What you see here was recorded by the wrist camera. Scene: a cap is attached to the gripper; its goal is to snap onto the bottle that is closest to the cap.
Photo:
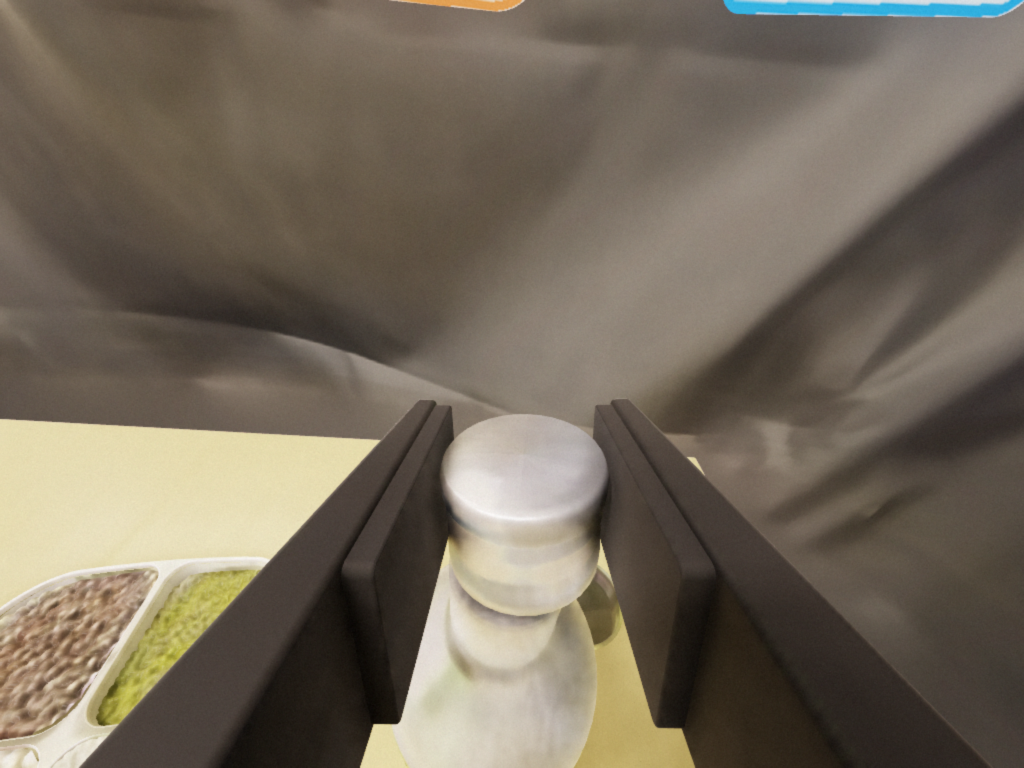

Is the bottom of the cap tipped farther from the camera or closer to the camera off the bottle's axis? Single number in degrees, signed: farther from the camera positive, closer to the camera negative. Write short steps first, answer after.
If it were straight, the cap would be seen about 31° from end-on
It's seen about 40° from end-on
Its top leans 40 - 31 = 9° farther from the camera, so its bottom points closer to the camera
=> -9

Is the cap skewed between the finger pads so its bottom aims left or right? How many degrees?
0°

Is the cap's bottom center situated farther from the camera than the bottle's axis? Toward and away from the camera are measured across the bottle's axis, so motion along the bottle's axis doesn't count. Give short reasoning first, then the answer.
Bottom at (523, 545), bottle at (510, 560)
Gap along the axis ≈ 11.0 mm
Pushed straight on, it lands at (518, 573)
Its miss has a component of 11.2 px closer to the camera
Scale that way ≈ 4.49 px/mm
Offset = 11.2 / 4.49 = 2.5 mm
=> No
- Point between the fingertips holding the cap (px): (523, 453)
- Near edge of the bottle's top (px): (497, 628)
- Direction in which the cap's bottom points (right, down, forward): [0.01, 0.90, 0.44]
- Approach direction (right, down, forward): [-0.09, 0.81, 0.58]
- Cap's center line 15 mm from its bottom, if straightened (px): (532, 498)
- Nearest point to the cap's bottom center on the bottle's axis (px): (515, 532)
